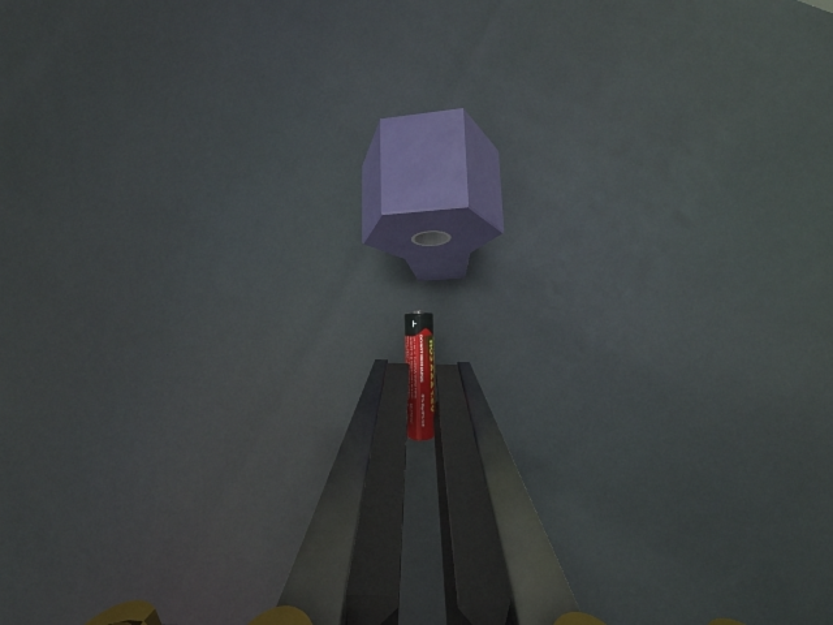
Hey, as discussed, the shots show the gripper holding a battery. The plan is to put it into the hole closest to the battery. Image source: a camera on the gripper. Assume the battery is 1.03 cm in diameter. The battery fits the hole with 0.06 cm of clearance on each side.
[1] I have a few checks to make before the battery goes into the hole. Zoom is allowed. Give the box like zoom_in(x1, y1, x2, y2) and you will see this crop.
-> zoom_in(300, 170, 560, 430)
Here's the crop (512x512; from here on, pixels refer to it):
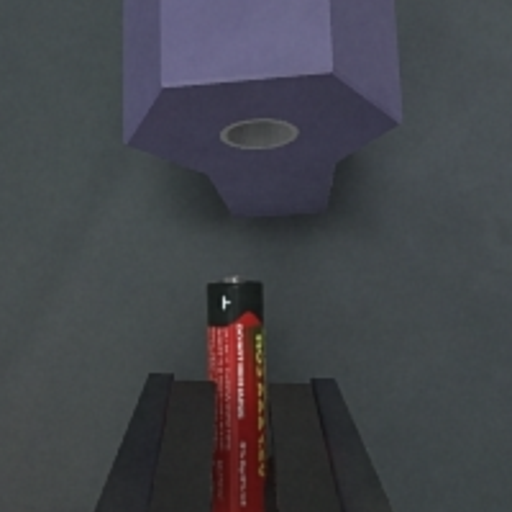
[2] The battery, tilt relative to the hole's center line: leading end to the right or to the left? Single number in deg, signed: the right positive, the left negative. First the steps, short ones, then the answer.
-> Leading end at (234, 276)
30 mm back along its center line: (237, 443)
If it were straight, that would be at (239, 449)
The difference has a component of 1.9 px to the left
At about 5.69 px/mm, that's 1.9 / 5.69 = 0.3 mm
Its tail end leans asin(0.3 / 30) = 1° that way, so its leading end points to the right
=> 1
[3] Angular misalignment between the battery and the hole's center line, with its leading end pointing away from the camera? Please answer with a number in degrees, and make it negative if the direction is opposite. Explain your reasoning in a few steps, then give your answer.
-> If it were straight, the battery would be seen about 81° from end-on
It's seen about 91° from end-on
Its tail end leans 91 - 81 = 10° further from the camera, so its leading end points nearer to the camera
=> -10
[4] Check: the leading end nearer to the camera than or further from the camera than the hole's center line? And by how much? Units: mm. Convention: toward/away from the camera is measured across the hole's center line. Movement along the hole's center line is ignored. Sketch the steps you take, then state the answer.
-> Leading end at (234, 276), hole at (259, 135)
Gap along the axis ≈ 23.7 mm
Pushed straight in, it lands at (230, 148)
Its miss has a component of 12.5 px further from the camera
Scale that way ≈ 2.05 px/mm
Offset = 12.5 / 2.05 = 6.1 mm
=> further, 6.1 mm
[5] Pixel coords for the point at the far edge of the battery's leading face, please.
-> (235, 275)
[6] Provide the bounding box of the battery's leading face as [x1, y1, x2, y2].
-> [205, 275, 262, 276]
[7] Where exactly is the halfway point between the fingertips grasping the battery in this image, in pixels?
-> (240, 437)
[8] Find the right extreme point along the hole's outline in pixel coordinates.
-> (292, 133)
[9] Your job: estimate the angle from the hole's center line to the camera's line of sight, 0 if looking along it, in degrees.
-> 68°
